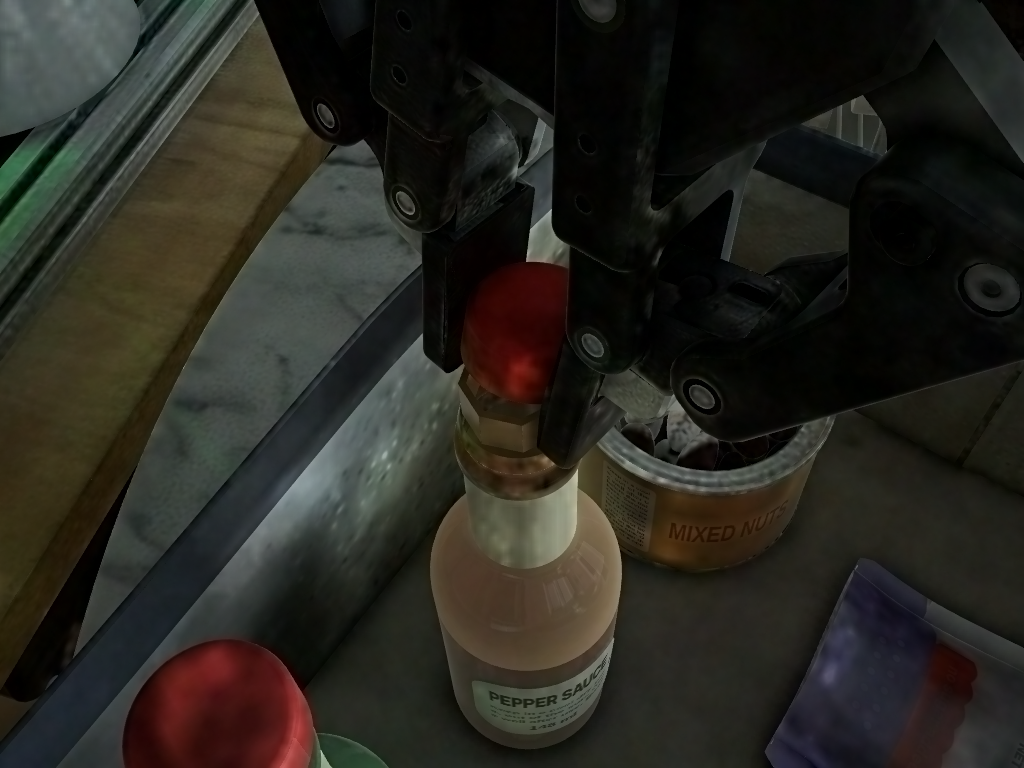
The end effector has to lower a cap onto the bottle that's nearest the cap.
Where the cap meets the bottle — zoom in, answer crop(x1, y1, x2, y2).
crop(460, 270, 690, 500)
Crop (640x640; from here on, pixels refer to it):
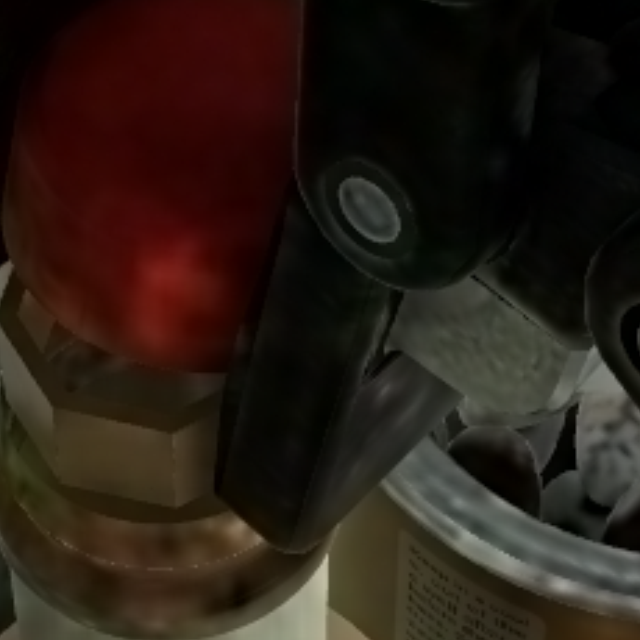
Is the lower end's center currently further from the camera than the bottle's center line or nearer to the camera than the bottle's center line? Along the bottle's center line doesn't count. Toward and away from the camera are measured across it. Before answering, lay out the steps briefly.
Lower end at (196, 229), bottle at (151, 298)
Gap along the axis ≈ 1.9 mm
Pushed straight on, it lands at (196, 246)
Its miss has a component of 50.4 px further from the camera
Scale that way ≈ 12.19 px/mm
Offset = 50.4 / 12.19 = 4.1 mm
Answer: further
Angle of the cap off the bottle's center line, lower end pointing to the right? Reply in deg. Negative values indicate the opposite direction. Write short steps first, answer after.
Lower end at (196, 229)
10 mm back along its center line: (208, 134)
If it were straight, that would be at (193, 137)
The difference has a component of 15.7 px to the right
At about 15.63 px/mm, that's 15.7 / 15.63 = 1.0 mm
Its tail end leans asin(1.0 / 10) = 6° that way, so its lower end points to the left
Answer: -6
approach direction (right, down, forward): [0.03, 0.56, 0.83]
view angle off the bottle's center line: 35°
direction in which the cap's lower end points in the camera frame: [-0.07, 0.58, 0.81]
